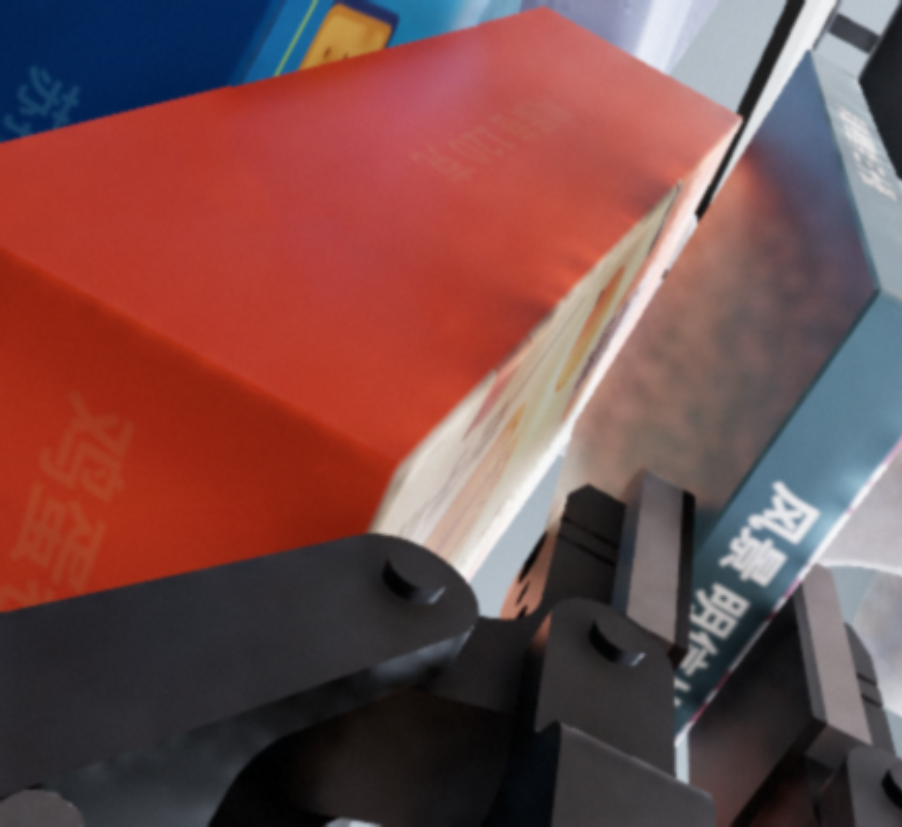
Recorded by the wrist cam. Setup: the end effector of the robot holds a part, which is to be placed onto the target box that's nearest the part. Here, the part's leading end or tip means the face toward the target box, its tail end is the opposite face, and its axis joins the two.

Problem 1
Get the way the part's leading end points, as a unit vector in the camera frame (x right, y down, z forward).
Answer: [-0.86, -0.48, -0.17]
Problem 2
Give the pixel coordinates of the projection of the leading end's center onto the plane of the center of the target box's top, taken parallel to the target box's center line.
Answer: [578, 336]
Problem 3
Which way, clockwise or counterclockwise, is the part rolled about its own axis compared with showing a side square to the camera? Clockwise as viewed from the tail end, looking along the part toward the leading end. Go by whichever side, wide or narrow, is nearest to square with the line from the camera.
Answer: counterclockwise
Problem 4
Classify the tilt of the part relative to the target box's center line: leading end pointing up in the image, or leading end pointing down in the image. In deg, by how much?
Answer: 0 degrees
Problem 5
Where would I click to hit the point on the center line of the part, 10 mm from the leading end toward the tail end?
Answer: [716, 412]
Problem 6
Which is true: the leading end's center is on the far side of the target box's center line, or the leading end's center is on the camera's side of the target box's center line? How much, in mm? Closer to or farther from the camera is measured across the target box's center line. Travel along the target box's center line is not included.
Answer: Unclear from this view: somewhere between 36.0 mm to the camera's side and 17.0 mm to the camera's side. I'd look again from closer, or from another side.
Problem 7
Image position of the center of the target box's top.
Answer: [548, 419]
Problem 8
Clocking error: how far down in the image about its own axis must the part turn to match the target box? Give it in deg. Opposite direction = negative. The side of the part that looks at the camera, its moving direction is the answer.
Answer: 1
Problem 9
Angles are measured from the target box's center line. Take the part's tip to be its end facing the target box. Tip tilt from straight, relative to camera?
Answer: 10° toward the camera.
